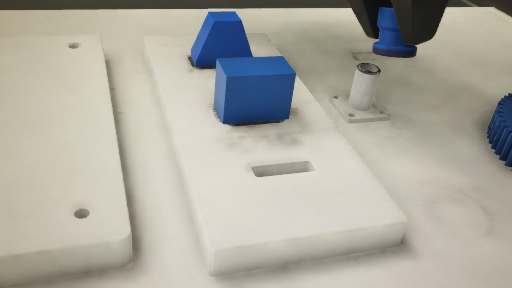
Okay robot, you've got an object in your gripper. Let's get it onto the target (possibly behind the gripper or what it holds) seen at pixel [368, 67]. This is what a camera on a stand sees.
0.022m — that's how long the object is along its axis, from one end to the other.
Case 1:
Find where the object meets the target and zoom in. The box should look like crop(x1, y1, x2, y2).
crop(330, 0, 450, 120)
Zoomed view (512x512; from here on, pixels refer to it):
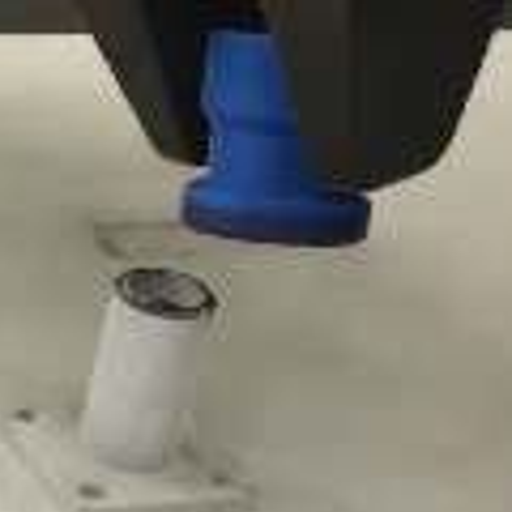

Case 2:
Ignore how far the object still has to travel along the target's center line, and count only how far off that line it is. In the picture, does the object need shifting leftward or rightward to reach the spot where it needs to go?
It needs shifting leftward.

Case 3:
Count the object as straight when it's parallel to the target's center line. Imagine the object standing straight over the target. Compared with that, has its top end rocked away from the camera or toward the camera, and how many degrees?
Away from the camera, 14.5 degrees.

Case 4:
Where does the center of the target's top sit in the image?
(165,289)

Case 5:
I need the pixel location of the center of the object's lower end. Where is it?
(271,232)

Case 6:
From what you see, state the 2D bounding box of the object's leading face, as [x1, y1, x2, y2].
[178, 218, 366, 248]

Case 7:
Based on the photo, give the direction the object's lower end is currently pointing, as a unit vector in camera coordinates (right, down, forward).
[-0.06, 0.95, 0.31]

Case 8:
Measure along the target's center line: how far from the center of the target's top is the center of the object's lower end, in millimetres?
7.0 mm

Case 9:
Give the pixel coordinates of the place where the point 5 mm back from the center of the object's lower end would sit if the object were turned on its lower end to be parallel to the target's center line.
(288,172)

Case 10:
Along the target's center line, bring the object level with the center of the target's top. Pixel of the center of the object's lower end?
(249,313)
